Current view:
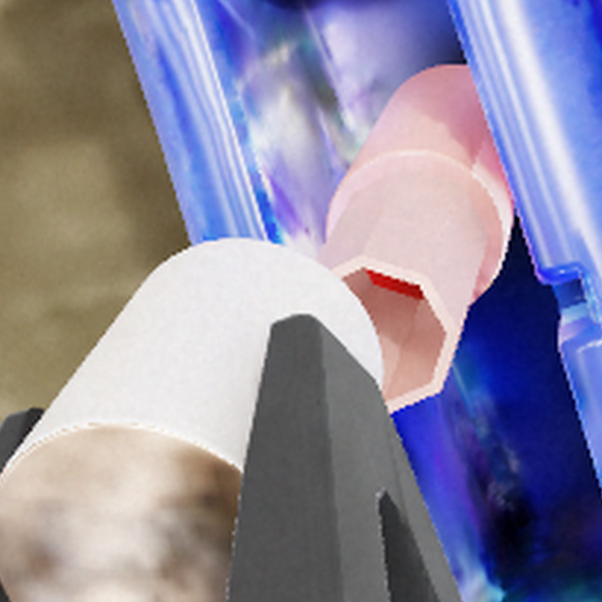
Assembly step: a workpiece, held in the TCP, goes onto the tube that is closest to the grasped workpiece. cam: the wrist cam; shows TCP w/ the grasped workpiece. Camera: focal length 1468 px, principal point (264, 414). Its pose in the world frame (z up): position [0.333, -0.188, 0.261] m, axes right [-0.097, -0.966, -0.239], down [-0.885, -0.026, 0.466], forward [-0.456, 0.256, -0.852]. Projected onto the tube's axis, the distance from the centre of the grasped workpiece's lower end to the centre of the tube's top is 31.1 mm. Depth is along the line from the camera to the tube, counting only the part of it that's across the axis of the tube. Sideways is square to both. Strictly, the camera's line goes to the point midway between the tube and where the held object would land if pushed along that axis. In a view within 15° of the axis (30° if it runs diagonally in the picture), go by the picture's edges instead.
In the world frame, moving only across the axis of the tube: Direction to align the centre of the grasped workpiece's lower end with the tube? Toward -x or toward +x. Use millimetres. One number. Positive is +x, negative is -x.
-12.0

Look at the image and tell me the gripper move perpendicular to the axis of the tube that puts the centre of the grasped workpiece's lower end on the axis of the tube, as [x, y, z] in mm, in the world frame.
[-12.0, -5.5, 0.0]

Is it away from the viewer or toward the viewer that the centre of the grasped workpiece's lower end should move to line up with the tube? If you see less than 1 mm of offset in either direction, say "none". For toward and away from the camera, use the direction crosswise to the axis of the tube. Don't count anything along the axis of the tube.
Away

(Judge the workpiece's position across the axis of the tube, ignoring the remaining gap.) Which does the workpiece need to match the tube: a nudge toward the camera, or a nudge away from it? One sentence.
It needs a nudge away from the camera.

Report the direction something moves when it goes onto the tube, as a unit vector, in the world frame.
[0.00, 0.00, -1.00]

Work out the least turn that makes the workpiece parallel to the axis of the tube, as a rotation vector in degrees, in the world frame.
[0, 1, 0]

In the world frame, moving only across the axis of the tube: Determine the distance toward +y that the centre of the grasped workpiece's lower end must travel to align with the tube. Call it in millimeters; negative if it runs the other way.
-5.5
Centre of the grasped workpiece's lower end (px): (253, 359)
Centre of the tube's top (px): (372, 337)
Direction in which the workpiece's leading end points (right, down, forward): [0.24, -0.48, 0.84]
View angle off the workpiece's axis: 30.9 deg
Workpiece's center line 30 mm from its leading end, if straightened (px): (162, 520)
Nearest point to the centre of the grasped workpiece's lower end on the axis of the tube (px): (317, 467)
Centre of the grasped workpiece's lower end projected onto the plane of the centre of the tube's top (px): (319, 242)
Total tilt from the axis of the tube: 1.2 deg
